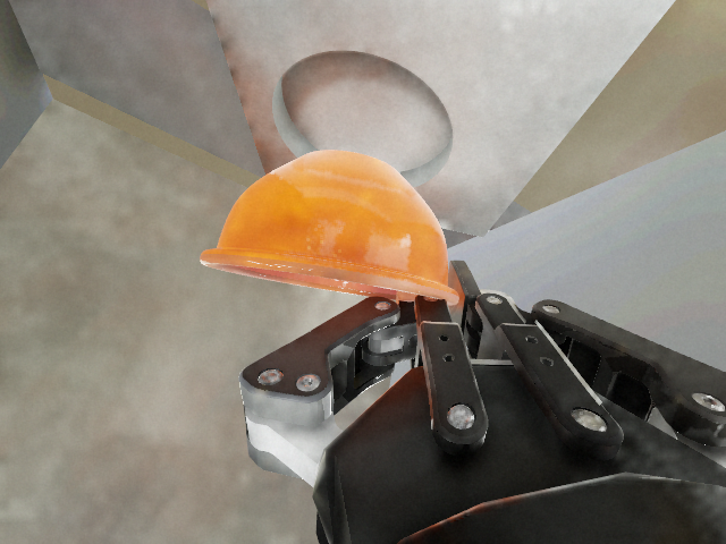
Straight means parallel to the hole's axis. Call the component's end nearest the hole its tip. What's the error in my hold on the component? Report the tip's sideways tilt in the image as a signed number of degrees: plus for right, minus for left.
-7°

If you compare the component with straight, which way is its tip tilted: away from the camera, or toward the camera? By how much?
Toward the camera, 15 degrees

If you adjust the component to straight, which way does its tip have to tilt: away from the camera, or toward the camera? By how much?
Away from the camera, 15 degrees

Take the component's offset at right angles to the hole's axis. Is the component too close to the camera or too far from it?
Too far
